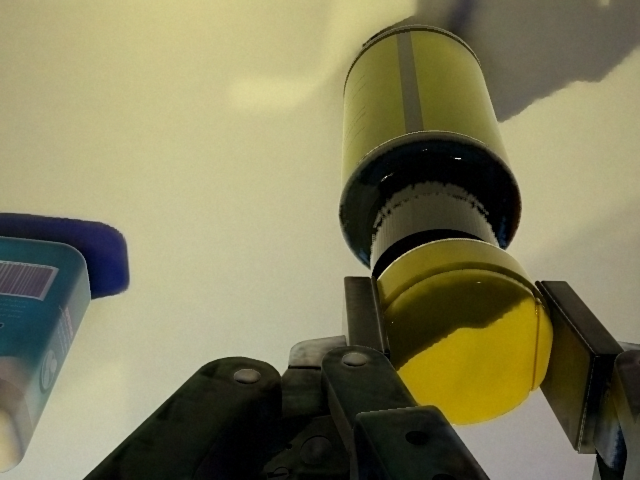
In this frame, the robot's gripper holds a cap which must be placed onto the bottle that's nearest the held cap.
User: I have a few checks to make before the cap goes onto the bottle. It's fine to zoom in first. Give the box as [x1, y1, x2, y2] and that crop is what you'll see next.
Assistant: [340, 180, 590, 430]
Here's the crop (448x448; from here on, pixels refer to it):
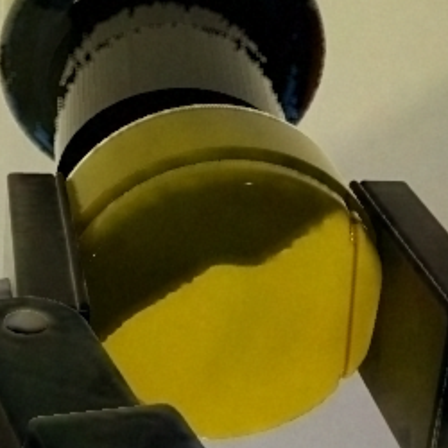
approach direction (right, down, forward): [0.05, -0.61, 0.79]
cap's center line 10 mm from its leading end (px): (212, 283)

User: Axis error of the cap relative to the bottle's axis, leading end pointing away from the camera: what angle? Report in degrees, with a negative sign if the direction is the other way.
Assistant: 10

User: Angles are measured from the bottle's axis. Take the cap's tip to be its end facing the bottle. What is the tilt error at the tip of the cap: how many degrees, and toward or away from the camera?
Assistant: 10° away from the camera
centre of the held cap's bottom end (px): (198, 239)
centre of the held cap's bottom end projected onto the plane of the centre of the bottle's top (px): (191, 189)

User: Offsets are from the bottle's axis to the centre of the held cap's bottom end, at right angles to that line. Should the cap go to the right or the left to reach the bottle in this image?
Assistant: The left

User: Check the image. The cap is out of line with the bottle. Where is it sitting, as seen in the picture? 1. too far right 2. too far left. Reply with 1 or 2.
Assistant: 1

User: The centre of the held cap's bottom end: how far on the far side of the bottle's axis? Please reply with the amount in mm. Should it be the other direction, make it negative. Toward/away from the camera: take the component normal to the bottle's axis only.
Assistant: 1.6

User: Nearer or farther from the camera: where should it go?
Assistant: nearer
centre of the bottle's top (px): (174, 182)
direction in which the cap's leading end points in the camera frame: [-0.02, -0.45, 0.89]
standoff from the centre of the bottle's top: 9.9 mm
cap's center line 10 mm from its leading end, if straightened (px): (205, 295)
